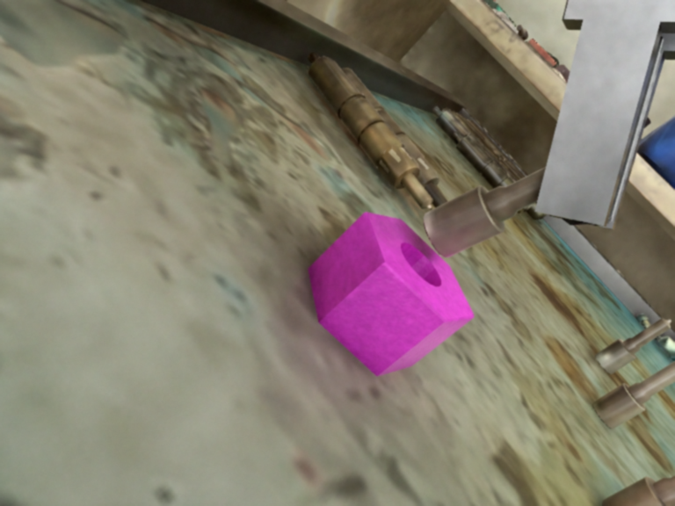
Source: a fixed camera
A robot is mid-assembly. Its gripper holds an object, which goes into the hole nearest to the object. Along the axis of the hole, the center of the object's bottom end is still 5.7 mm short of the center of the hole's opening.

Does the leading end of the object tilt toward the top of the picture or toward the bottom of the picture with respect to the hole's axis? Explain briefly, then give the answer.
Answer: Leading end at x=436, y=235
30 mm back along its center line: x=538, y=185
If it were straight, that would be at x=521, y=159
The difference has a component of 31.5 px toward the bottom of the picture
At about 3.96 px/mm, that's 31.5 / 3.96 = 8.0 mm
Its back end leans asin(8.0 / 30) = 15° that way, so its leading end points toward the top of the picture
=> up
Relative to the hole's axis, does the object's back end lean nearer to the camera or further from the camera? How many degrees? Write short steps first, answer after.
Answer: If it were straight, the object would be seen about 75° from end-on
It's seen about 71° from end-on
Its back end leans 75 - 71 = 4° nearer to the camera, so its leading end points further from the camera
=> 4° nearer
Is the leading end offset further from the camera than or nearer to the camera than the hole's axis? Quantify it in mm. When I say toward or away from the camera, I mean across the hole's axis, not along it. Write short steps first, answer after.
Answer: Leading end at x=436, y=235, hole at x=421, y=264
Gap along the axis ≈ 5.7 mm
Pushed straight in, it lands at x=421, y=248
Its miss has a component of 10.7 px further from the camera
Scale that way ≈ 1.09 px/mm
Offset = 10.7 / 1.09 = 9.8 mm
=> 9.8 mm further
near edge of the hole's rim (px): x=414, y=270
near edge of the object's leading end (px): x=429, y=240
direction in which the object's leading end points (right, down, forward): [-0.77, 0.40, 0.49]
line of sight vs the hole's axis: 72°
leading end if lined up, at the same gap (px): x=436, y=250
